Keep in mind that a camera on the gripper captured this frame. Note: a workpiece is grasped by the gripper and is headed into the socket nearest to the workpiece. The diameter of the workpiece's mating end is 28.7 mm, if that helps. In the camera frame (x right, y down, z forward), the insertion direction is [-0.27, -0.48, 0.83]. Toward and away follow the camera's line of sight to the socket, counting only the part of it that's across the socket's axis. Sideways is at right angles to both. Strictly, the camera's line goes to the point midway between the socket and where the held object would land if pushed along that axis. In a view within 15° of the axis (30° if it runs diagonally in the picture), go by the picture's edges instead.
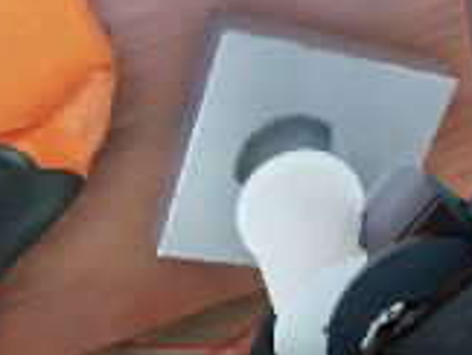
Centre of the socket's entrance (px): (291, 167)
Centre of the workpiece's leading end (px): (299, 207)
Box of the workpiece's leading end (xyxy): [236, 148, 361, 264]
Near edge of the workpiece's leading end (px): (271, 156)
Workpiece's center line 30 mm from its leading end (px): (332, 275)
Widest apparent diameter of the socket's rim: 116 px
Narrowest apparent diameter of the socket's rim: 97 px
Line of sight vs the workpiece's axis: 29°
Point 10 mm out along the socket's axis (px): (301, 186)
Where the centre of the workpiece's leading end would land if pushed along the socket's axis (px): (269, 151)
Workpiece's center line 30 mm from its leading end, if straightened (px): (342, 288)
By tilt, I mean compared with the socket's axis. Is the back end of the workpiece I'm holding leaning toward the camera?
Yes.
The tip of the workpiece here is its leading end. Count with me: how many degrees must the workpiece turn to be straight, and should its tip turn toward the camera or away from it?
7 degrees, toward the camera.
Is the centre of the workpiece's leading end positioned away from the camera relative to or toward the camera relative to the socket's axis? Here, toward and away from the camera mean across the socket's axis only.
Toward
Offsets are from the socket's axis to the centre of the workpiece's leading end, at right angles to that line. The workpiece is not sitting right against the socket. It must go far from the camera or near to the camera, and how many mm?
Far from the camera, by 7 mm.
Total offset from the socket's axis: 8 mm
